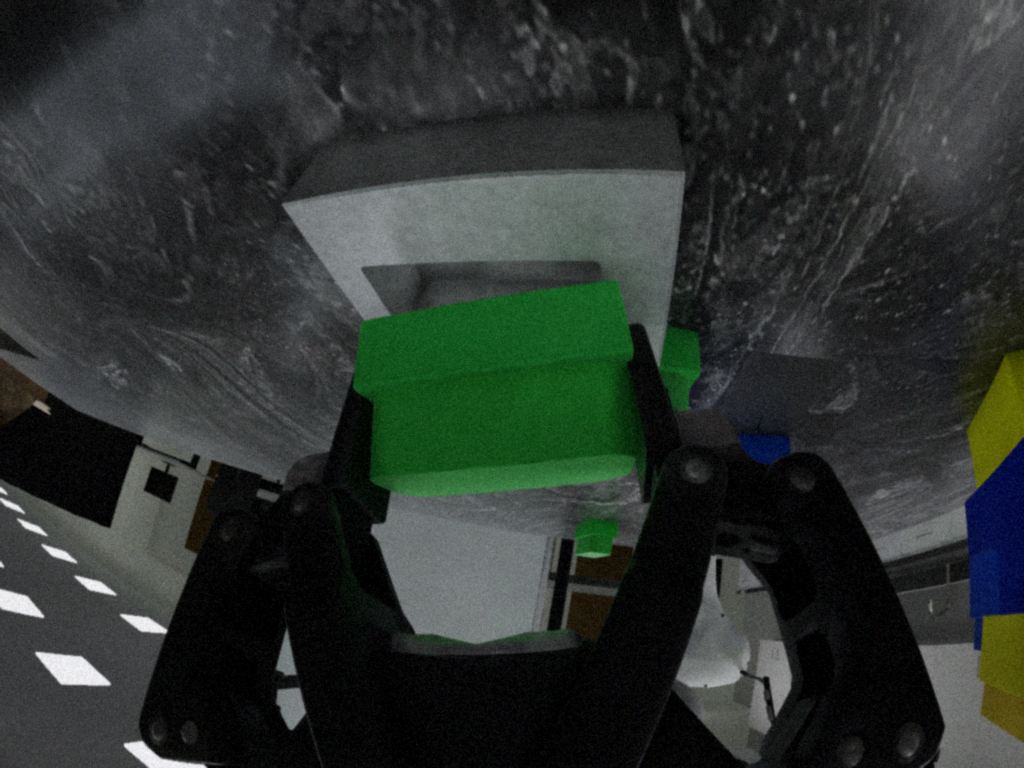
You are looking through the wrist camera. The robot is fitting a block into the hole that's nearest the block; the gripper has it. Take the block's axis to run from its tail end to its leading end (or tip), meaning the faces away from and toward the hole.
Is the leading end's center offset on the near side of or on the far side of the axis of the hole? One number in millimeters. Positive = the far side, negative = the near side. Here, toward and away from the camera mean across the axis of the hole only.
-2.6
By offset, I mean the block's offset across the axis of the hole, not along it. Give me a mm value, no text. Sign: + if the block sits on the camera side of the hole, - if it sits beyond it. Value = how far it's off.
2.6
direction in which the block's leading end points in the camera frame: [-0.06, -0.91, 0.41]
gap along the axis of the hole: 10.2 mm
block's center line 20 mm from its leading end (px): (499, 403)
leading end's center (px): (496, 332)
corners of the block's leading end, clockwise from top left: (358, 321), (618, 278), (616, 344), (406, 373)
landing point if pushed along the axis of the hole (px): (503, 301)
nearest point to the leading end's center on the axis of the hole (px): (476, 332)
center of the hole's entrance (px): (484, 302)
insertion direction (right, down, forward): [0.17, -0.88, 0.45]
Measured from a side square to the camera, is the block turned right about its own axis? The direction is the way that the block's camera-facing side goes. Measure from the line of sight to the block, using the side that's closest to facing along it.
no
